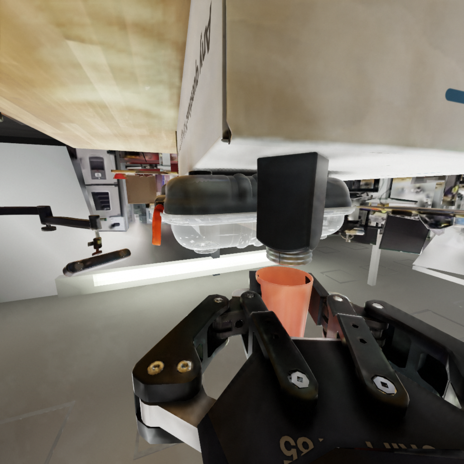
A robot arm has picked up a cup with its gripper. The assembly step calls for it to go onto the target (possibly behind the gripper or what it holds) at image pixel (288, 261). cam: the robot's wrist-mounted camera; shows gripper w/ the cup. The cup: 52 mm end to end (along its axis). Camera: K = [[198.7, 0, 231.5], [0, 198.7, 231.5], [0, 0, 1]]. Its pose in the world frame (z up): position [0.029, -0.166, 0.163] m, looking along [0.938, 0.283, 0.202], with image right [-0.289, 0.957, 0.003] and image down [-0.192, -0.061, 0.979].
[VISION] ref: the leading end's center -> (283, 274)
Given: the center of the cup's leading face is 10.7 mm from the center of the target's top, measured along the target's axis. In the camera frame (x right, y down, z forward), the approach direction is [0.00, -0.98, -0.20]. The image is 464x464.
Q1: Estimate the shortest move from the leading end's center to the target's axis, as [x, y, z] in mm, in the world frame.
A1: [-3.6, 1.1, 0.0]

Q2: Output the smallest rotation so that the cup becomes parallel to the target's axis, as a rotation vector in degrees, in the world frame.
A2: [-2, 4, 0]

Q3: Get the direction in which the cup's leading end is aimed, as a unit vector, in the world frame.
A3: [0.07, 0.03, -1.00]

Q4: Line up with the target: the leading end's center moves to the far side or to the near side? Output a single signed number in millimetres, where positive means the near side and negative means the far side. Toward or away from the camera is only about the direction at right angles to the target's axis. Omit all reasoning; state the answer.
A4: +2.4

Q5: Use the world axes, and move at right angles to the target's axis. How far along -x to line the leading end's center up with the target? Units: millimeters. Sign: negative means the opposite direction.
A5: +3.6

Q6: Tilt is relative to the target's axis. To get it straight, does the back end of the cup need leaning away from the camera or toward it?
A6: Away from the camera

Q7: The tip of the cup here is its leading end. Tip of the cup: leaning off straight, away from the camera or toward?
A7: Away

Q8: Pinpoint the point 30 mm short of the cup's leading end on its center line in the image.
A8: (282, 313)

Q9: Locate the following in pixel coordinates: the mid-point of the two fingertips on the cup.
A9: (278, 282)

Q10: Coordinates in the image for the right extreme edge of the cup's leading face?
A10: (313, 277)

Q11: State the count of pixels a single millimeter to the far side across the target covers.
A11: 0.5

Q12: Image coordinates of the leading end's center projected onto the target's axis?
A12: (287, 276)

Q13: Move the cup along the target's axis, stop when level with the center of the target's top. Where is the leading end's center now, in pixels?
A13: (284, 260)
